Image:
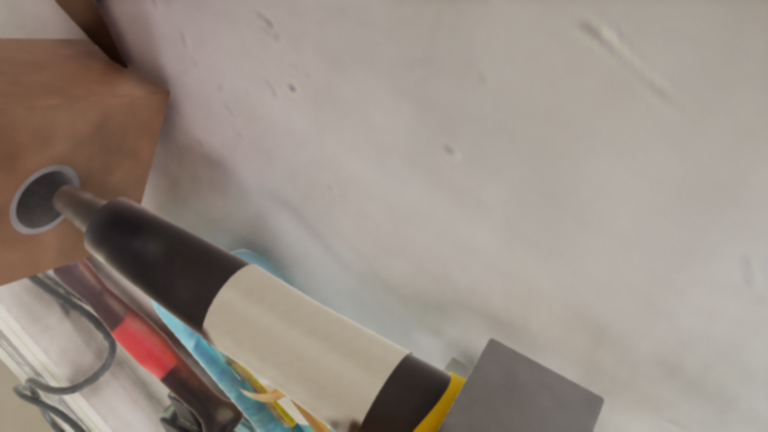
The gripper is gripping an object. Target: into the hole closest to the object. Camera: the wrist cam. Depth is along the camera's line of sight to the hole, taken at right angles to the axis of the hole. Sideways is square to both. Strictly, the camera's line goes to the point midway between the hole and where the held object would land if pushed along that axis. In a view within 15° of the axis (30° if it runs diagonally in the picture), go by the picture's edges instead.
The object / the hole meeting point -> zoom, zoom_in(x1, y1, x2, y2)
zoom_in(0, 80, 270, 350)
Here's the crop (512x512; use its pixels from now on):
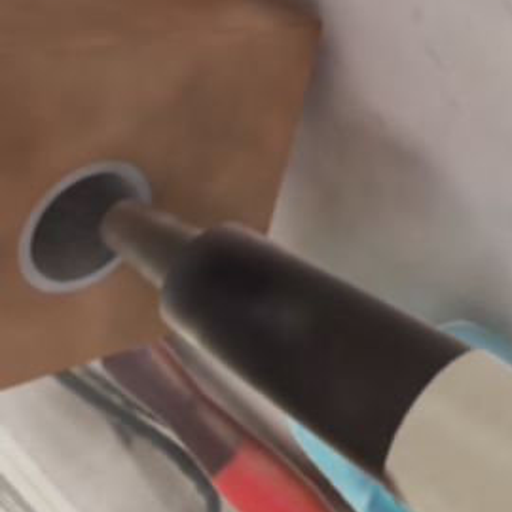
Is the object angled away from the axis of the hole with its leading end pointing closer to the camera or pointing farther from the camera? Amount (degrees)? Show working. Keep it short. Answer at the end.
If it were straight, the object would be seen about 51° from end-on
It's seen about 53° from end-on
Its tail end leans 53 - 51 = 2° farther from the camera, so its leading end points closer to the camera
So: Closer, 2°
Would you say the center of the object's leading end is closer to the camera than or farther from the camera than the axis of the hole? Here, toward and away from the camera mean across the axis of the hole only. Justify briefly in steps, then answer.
Leading end at (122, 221), hole at (87, 227)
Gap along the axis ≈ 4.8 mm
Pushed straight in, it lands at (92, 201)
Its miss has a component of 13.6 px closer to the camera
Scale that way ≈ 6.11 px/mm
Offset = 13.6 / 6.11 = 2.2 mm
So: Closer
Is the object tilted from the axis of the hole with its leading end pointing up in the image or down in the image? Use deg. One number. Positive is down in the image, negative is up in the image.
+3
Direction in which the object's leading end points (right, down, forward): [-0.84, -0.46, 0.27]
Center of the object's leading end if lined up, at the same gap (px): (116, 248)
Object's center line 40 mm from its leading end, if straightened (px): (389, 412)
